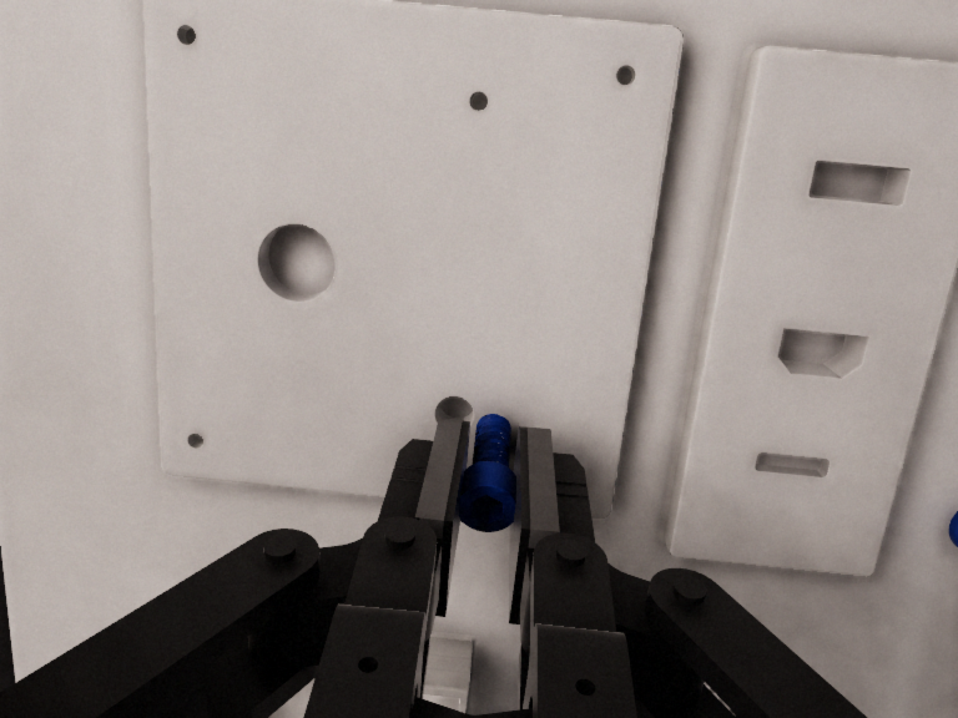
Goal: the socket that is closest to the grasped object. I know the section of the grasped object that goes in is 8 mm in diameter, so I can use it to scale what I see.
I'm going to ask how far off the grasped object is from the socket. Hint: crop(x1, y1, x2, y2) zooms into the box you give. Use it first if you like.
crop(360, 350, 560, 550)
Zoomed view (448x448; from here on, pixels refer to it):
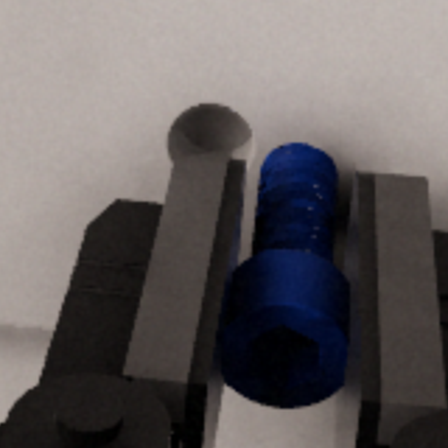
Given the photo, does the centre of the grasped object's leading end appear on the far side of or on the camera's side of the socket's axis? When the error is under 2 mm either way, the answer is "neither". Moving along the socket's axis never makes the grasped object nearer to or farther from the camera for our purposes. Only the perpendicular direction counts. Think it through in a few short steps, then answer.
Leading end at (299, 171), socket at (211, 145)
Gap along the axis ≈ 1.5 mm
Pushed straight in, it lands at (299, 166)
Its miss has a component of 7.5 px away from the camera
Scale that way ≈ 8.97 px/mm
Offset = 7.5 / 8.97 = 0.8 mm
Answer: neither
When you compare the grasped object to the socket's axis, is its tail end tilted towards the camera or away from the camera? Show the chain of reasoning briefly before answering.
If it were straight, the grasped object would be seen about 22° from end-on
It's seen about 36° from end-on
Its tail end leans 36 - 22 = 14° away from the camera, so its leading end points towards the camera
Answer: Away
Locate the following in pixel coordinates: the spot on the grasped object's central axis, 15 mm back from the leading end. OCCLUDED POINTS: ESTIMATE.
(291, 264)
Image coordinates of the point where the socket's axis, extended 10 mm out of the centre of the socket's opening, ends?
(202, 181)
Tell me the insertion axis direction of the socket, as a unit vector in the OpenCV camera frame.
[0.05, -0.29, 0.96]
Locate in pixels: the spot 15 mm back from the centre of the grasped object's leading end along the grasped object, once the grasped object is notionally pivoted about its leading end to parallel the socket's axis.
(294, 230)
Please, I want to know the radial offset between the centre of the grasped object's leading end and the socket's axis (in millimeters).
9.5
